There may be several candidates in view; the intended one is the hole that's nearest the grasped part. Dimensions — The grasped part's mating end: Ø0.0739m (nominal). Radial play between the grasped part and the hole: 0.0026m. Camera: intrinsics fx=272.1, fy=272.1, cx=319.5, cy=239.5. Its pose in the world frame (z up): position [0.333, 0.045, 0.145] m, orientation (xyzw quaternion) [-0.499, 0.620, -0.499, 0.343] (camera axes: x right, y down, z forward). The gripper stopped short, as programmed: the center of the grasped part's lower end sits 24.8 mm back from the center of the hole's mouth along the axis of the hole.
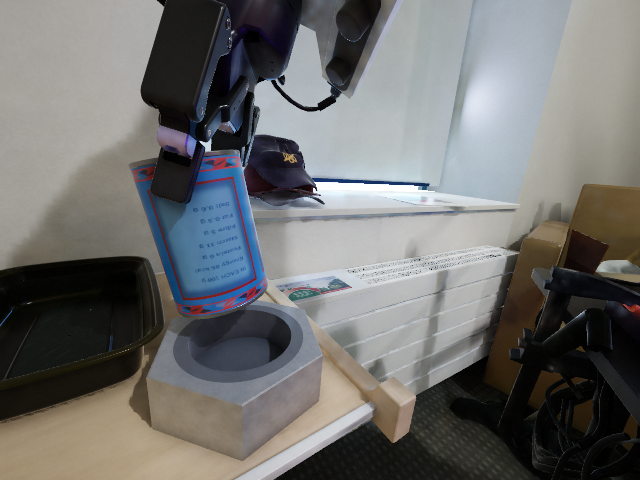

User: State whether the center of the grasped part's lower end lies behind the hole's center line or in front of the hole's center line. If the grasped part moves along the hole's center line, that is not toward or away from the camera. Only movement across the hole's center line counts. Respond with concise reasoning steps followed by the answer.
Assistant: Lower end at (224, 294), hole at (242, 335)
Gap along the axis ≈ 24.8 mm
Pushed straight in, it lands at (225, 320)
Its miss has a component of 16.9 px away from the viewer
Scale that way ≈ 0.68 px/mm
Offset = 16.9 / 0.68 = 24.9 mm
Final answer: behind
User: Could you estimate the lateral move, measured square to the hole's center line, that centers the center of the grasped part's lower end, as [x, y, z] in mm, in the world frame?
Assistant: [-24.6, -14.0, 0.0]
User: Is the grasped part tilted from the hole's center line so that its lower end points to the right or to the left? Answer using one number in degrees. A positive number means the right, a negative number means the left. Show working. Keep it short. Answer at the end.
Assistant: Lower end at (224, 294)
50 mm back along its center line: (209, 239)
If it were straight, that would be at (223, 238)
The difference has a component of 14.2 px to the left
At about 1.33 px/mm, that's 14.2 / 1.33 = 10.7 mm
Its back end leans asin(10.7 / 50) = 12° that way, so its lower end points to the right
Final answer: 12
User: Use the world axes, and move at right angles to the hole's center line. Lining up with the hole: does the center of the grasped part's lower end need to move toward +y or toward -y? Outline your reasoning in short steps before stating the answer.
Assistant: Move to the right ≈ 13.2 mm, along [0.03, -1.00, 0.00]
Move away from the viewer ≈ -25.0 mm, along [1.00, 0.03, 0.00]
y: 13.2 × -1.0 + -25.0 × 0.03 = -14.0 mm
Final answer: -y
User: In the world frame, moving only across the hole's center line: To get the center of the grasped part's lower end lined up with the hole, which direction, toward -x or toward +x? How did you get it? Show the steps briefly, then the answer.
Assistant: Move to the right ≈ 13.2 mm, along [0.03, -1.00, 0.00]
Move away from the viewer ≈ -25.0 mm, along [1.00, 0.03, 0.00]
x: 13.2 × 0.03 + -25.0 × 1.0 = -24.6 mm
Final answer: -x
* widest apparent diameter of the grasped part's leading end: 94 px
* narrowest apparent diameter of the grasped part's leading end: 34 px
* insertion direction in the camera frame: [-0.07, 0.96, 0.27]
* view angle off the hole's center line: 55 deg
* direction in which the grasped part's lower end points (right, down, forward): [0.15, 0.95, 0.28]
